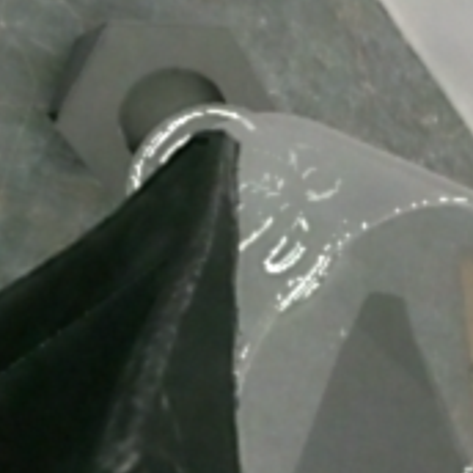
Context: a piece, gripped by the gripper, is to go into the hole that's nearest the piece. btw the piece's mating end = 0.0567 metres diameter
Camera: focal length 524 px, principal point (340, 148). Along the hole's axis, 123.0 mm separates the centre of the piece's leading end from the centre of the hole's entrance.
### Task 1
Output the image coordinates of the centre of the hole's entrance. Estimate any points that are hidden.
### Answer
(176, 120)
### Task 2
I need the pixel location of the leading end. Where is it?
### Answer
(212, 182)
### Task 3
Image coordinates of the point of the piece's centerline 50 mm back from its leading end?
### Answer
(267, 237)
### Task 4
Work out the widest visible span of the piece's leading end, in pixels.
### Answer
165 px
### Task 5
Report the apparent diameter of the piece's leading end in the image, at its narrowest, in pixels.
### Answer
147 px
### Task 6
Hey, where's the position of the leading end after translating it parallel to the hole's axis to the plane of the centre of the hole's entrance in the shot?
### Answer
(169, 111)
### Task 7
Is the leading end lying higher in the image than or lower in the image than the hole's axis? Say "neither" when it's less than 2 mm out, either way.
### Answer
higher
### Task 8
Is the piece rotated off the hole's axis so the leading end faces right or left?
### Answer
left
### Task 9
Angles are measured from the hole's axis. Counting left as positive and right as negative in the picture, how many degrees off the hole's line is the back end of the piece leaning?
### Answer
-6°
